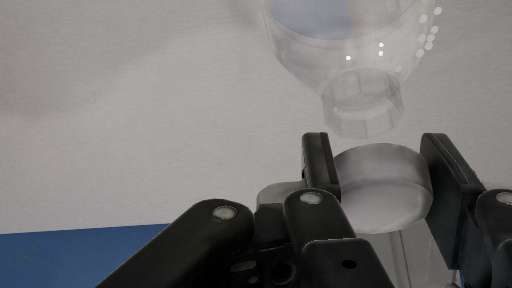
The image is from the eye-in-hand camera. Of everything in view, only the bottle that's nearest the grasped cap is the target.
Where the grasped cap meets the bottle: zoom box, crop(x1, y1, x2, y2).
crop(312, 40, 512, 240)
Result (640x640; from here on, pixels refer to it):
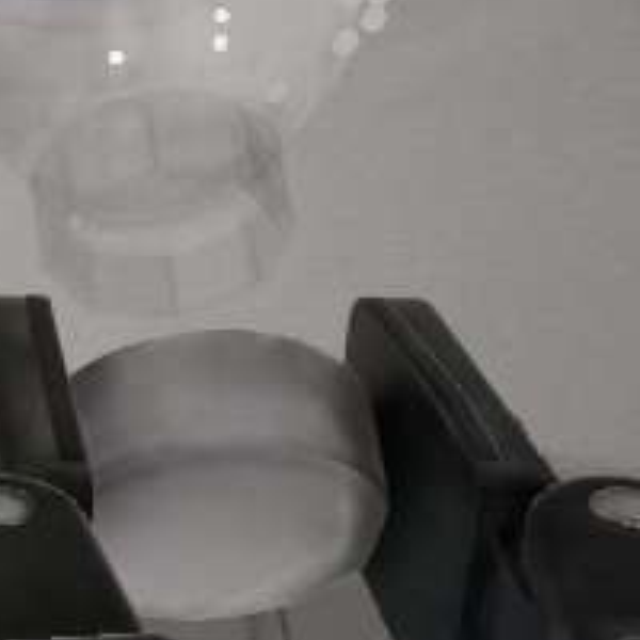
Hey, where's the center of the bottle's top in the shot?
(166, 247)
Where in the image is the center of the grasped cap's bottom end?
(198, 424)
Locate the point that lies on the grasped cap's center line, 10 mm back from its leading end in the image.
(211, 521)
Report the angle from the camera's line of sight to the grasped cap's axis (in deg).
57°
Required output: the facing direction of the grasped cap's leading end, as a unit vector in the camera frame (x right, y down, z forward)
[0.01, -0.80, 0.60]
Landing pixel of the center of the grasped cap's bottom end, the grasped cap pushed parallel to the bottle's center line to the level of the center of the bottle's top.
(167, 230)
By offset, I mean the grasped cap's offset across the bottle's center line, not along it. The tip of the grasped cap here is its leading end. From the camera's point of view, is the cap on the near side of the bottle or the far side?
The near side.
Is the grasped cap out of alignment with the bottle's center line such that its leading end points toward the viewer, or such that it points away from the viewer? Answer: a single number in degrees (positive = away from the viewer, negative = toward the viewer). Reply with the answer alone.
1
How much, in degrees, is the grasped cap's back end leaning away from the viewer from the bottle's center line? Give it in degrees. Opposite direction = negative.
-1
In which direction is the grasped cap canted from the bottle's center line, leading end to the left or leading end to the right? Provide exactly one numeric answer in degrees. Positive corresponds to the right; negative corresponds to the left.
1
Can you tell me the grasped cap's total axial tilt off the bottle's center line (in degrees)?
2°
